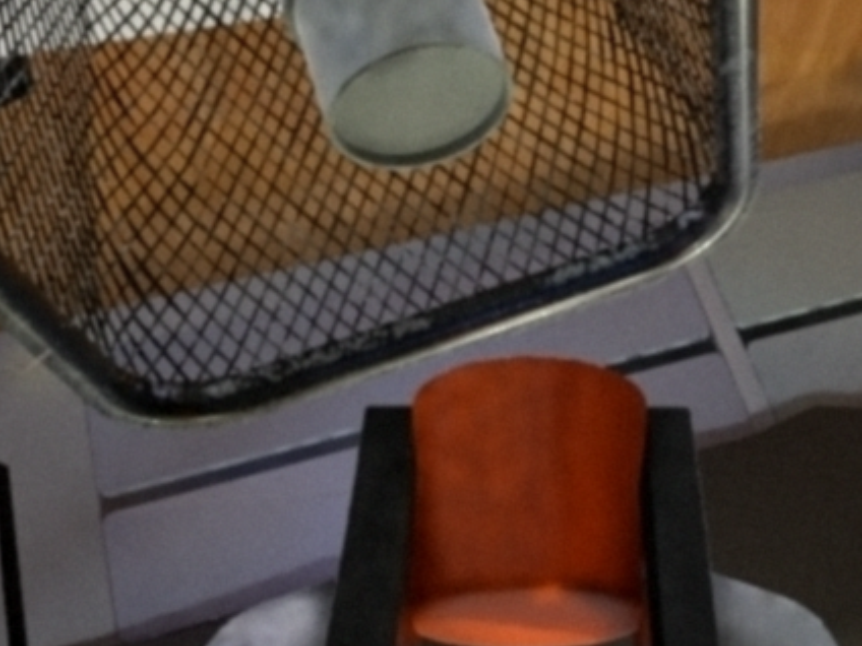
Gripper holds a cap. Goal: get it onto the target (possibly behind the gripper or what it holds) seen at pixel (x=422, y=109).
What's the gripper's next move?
Tilt the cap's tail end 17° to the right, pivoting on its leading end. Shift the cap 1.0 mm to the left and 10.6 mm toward the viewer. Then guide it straight on.
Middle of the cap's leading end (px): [530, 406]
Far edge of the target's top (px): [440, 163]
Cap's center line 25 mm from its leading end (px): [528, 620]
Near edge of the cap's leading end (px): [514, 355]
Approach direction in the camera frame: [-0.33, -0.81, 0.49]
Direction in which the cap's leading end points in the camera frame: [-0.03, -0.86, 0.51]
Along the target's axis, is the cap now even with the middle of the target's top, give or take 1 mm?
No
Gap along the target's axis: 38.5 mm
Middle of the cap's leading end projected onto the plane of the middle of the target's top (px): [445, 155]
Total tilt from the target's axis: 17°
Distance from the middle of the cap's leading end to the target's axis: 10.6 mm
